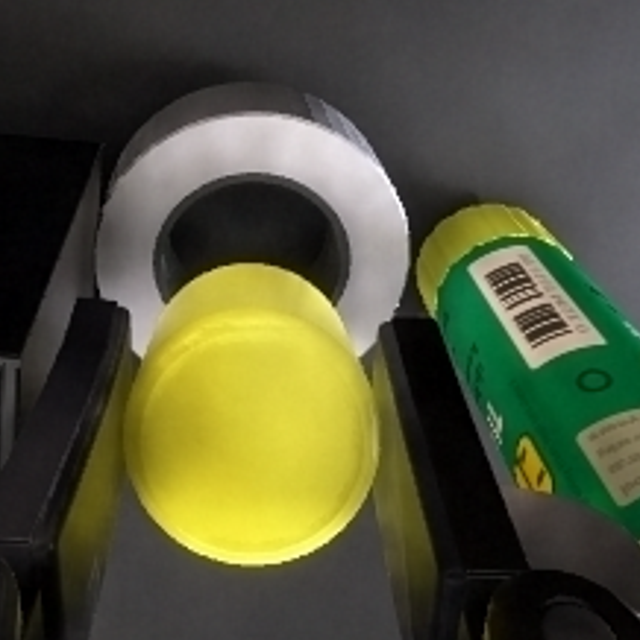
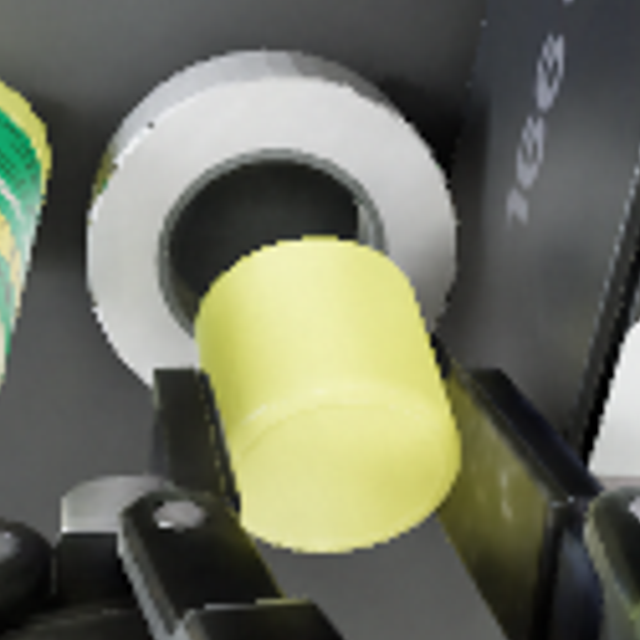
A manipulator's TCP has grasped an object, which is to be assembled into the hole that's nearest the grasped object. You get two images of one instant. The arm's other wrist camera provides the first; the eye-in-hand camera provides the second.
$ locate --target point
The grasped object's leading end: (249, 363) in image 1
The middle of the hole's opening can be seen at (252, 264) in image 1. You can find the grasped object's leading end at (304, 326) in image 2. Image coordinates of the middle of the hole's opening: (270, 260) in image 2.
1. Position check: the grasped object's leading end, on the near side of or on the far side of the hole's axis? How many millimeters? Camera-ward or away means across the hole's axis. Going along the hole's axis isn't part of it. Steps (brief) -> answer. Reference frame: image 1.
Image 1: leading end at (249, 363), hole at (252, 264)
Image 2: leading end at (304, 326), hole at (270, 260)
Let g be the gap along the axis, d the offset away from image 1's camera, and s the offset to the right in image 1
s ≈ -1.9 mm
In image 1 it looks 14.8 mm out along the axis: 0.47 g + 0.88 d + 0.01 s = 14.8
In image 2 it looks 10.3 mm out along the axis: 0.35 g - 0.92 d - 0.2 s = 10.3
Solving: g = 30.2 mm, d = 0.7 mm
Answer: 0.7 mm to the far side
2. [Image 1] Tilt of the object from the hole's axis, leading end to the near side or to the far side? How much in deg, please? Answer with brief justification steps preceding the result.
If it were straight, the object would be seen about 35° from end-on
It's seen about 17° from end-on
Its back end leans 35 - 17 = 18° to the near side, so its leading end points to the far side
Answer: 18° to the far side
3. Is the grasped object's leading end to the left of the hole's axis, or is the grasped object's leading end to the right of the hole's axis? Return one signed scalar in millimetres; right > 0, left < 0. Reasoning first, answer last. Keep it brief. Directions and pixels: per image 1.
Leading end at (249, 363), hole at (252, 264)
Gap along the axis ≈ 30.2 mm
Pushed straight in, it lands at (242, 268)
Its miss has a component of 10.3 px left
Scale that way ≈ 5.31 px/mm
Offset = 10.3 / 5.31 = 1.9 mm
Answer: -1.9
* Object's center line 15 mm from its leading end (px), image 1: (250, 398)
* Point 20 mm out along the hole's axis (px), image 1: (258, 322)
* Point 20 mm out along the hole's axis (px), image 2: (283, 305)
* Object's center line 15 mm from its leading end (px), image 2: (320, 398)
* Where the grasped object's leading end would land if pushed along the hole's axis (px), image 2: (282, 255)
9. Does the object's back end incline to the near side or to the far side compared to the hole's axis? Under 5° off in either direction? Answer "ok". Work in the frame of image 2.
Far side
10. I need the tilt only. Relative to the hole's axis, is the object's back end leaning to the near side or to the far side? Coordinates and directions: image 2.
Far side
